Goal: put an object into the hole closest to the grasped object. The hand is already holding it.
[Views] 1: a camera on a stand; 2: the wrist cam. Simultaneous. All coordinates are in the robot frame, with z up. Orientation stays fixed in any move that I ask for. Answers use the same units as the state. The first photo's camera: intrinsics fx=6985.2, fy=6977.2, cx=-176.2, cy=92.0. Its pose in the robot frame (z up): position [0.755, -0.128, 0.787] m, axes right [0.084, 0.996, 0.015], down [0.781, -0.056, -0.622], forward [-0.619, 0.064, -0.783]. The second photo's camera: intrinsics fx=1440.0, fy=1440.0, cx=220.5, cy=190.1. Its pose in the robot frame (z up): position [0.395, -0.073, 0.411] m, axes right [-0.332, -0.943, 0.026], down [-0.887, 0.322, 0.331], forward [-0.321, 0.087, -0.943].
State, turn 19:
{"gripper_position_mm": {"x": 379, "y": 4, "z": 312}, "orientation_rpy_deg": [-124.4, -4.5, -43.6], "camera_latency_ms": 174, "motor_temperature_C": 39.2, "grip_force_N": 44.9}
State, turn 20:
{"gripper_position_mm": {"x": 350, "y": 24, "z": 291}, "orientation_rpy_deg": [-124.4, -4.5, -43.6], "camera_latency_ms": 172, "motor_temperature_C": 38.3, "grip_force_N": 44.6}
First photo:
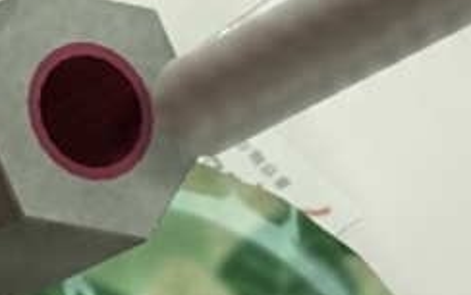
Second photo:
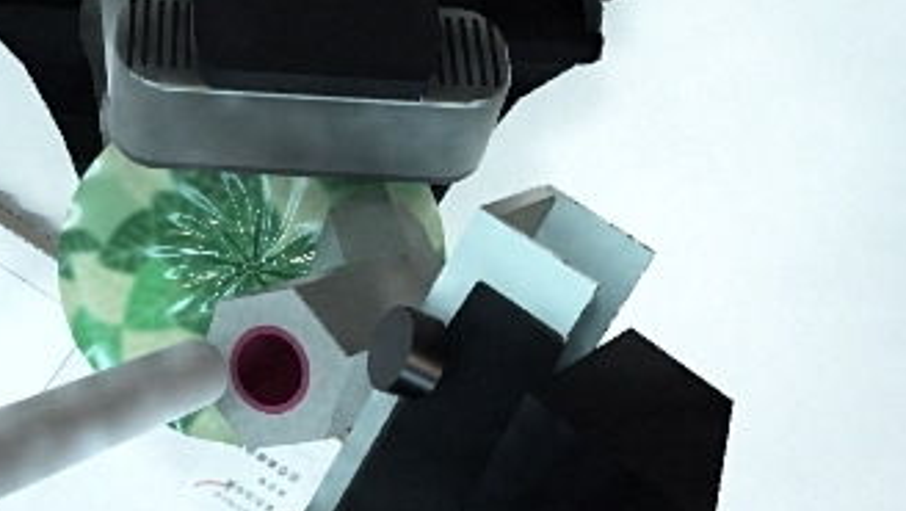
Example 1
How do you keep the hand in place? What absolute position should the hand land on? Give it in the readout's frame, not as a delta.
{"x": 350, "y": 24, "z": 291}

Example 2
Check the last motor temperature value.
38.3 C

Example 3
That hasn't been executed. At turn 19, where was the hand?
{"x": 379, "y": 4, "z": 312}

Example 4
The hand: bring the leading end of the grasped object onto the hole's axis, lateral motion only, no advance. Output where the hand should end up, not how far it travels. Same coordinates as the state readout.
{"x": 347, "y": 21, "z": 294}
